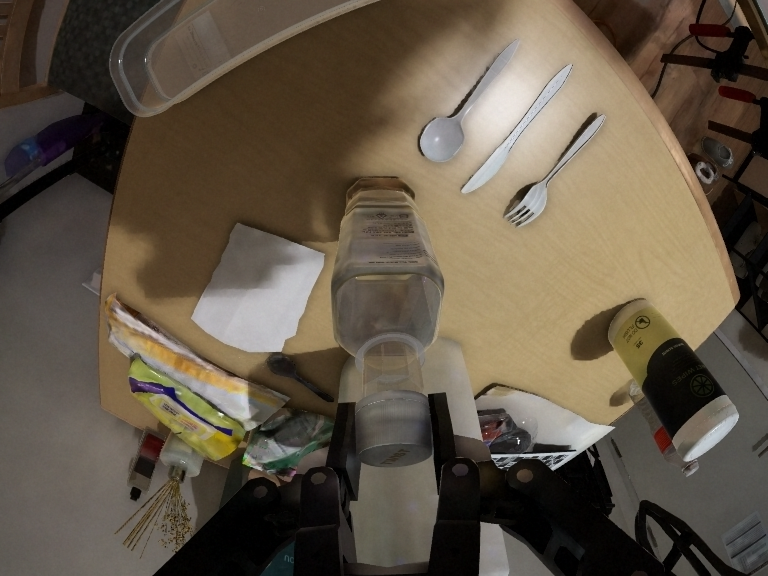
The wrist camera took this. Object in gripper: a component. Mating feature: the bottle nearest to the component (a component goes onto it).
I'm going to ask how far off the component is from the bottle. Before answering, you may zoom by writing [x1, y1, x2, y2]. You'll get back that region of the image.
[330, 350, 470, 490]
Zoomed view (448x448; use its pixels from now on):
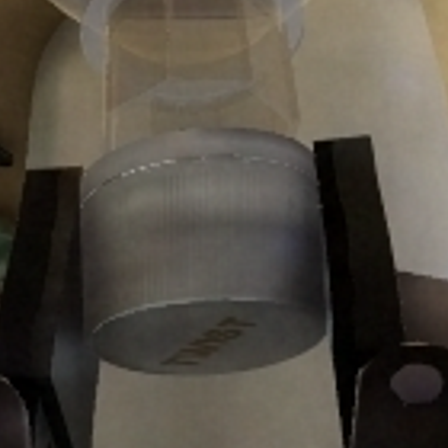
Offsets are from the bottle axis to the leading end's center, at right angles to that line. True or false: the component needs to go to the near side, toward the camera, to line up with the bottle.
True
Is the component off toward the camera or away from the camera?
away from the camera
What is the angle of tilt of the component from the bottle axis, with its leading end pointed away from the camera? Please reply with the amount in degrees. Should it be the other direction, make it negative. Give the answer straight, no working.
-10
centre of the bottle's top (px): (199, 142)
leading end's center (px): (200, 186)
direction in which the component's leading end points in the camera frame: [-0.04, -0.69, 0.73]
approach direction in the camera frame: [-0.03, -0.56, 0.83]
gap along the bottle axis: 4.7 mm
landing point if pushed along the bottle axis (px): (198, 158)
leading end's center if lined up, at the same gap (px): (201, 170)
